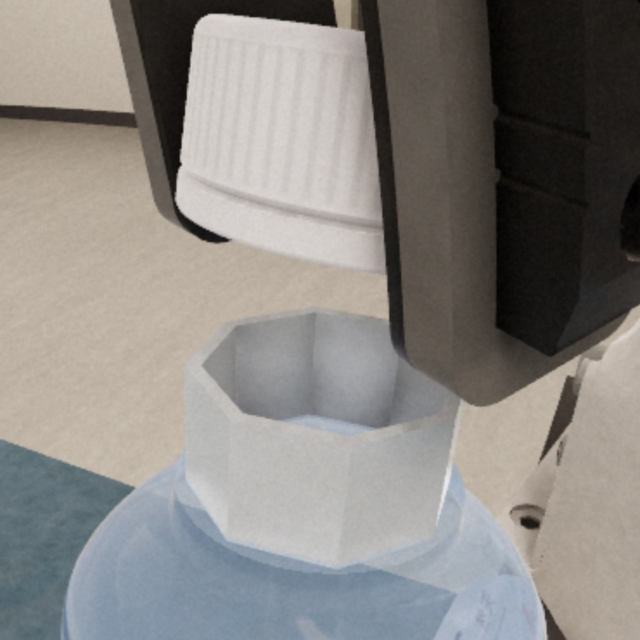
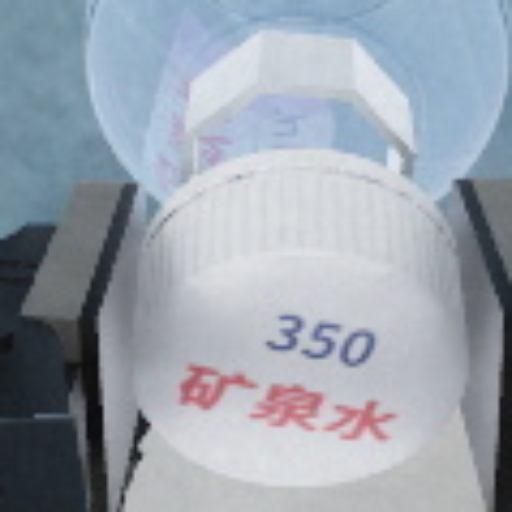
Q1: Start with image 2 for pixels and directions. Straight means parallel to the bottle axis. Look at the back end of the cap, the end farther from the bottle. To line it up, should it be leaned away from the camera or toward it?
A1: Toward it
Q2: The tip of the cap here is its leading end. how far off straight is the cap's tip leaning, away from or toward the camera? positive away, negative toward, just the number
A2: -7°
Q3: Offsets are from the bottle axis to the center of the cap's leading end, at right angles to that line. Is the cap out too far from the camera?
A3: Yes
